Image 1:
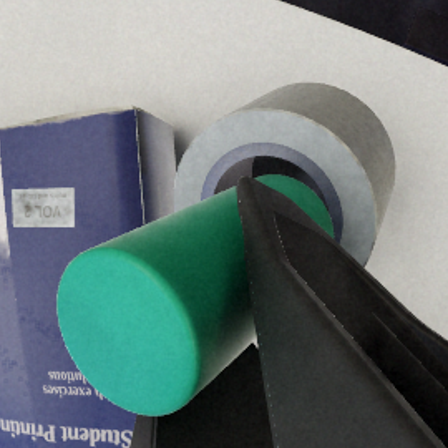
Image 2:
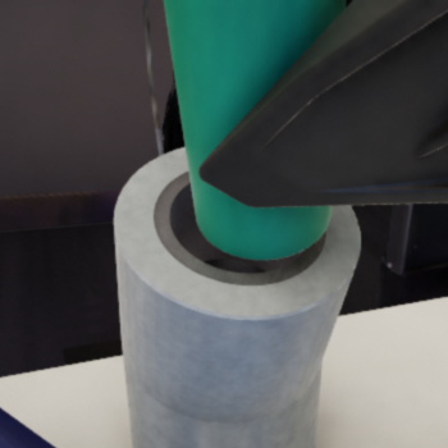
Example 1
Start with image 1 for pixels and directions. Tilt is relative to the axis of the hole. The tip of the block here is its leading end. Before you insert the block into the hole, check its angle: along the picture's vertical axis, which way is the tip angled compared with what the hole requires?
Down
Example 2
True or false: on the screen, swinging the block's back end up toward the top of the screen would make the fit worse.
True
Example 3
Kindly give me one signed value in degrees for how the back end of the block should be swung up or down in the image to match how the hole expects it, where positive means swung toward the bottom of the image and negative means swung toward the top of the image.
+6°
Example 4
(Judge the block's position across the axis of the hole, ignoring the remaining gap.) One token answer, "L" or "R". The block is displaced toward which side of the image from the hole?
R
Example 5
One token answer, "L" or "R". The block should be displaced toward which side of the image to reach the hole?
L
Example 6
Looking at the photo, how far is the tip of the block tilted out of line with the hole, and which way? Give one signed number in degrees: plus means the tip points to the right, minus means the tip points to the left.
7°
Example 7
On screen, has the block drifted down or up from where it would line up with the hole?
Down
